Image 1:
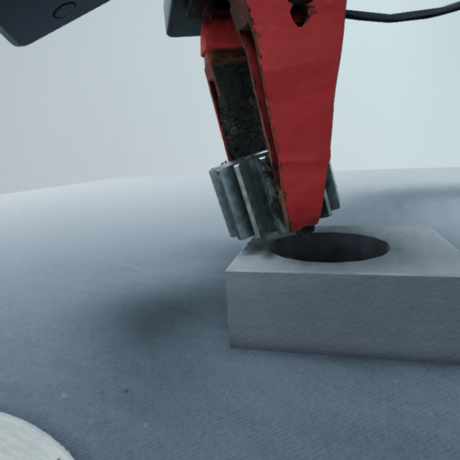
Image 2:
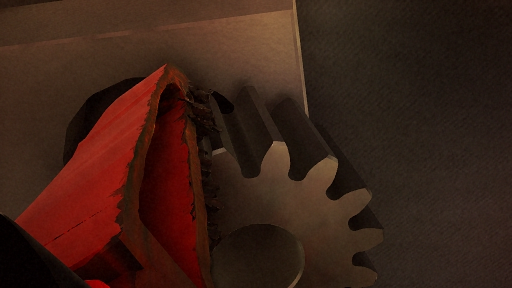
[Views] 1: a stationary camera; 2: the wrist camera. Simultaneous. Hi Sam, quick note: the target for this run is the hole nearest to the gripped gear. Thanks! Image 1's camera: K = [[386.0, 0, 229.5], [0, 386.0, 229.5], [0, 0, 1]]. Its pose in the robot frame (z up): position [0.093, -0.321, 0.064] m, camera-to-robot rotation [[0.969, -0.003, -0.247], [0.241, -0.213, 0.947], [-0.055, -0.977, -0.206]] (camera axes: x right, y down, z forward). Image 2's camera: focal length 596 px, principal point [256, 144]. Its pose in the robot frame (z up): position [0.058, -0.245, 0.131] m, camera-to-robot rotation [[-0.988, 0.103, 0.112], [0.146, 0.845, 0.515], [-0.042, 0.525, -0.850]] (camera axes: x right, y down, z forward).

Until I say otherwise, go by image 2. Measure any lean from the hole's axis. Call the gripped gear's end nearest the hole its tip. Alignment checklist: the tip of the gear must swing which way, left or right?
right
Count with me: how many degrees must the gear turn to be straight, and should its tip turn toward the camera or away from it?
10 degrees, toward the camera.
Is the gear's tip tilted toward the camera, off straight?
No.
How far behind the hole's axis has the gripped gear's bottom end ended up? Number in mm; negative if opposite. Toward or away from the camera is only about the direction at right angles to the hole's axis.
-6.4
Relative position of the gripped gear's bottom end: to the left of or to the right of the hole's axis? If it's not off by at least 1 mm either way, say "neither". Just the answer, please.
Right
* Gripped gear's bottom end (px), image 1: [284, 218]
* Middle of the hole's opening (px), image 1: [326, 245]
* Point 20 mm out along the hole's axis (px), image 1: [326, 191]
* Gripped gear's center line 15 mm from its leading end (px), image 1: [272, 179]
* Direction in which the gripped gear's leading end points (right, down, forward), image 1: [0.30, 0.93, 0.22]
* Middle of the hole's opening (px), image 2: [165, 169]
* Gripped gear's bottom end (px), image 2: [232, 188]
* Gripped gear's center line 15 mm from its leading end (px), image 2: [245, 230]
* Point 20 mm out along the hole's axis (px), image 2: [147, 230]
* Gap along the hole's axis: 10.4 mm
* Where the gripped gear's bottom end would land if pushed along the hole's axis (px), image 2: [236, 159]
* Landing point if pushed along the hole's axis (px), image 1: [284, 245]
